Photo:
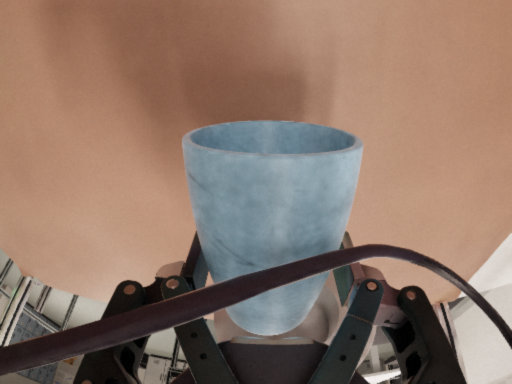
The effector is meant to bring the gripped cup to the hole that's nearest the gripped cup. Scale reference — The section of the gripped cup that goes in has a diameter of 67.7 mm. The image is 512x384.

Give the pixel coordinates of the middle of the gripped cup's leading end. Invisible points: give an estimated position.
(267, 303)

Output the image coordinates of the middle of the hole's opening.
(298, 310)

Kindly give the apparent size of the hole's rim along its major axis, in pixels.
84

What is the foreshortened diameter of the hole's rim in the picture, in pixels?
75

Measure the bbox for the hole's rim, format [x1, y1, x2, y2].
[255, 274, 339, 350]

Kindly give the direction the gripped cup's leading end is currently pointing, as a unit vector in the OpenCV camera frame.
[0.00, 0.91, 0.40]

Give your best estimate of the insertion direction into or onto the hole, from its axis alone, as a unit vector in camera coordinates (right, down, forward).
[0.02, 0.75, 0.66]

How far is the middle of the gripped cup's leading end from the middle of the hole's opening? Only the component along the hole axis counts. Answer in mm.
48.9 mm

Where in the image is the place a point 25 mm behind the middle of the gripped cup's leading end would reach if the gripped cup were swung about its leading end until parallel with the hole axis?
(268, 285)

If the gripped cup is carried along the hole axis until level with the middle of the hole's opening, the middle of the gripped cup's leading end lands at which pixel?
(266, 326)

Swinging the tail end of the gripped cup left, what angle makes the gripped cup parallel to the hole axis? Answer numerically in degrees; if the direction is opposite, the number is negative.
-3

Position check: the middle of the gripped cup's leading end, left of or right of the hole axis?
Left

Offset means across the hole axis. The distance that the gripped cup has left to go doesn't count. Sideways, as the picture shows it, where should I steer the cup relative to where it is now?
Further right

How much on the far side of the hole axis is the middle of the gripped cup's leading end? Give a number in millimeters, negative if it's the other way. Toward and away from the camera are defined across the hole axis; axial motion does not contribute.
-19.4

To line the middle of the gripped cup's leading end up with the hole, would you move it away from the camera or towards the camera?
Away

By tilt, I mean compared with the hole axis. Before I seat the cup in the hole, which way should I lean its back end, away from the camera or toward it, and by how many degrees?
Toward the camera, by 17 degrees.

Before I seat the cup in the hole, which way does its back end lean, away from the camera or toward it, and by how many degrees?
Away from the camera, by 17 degrees.
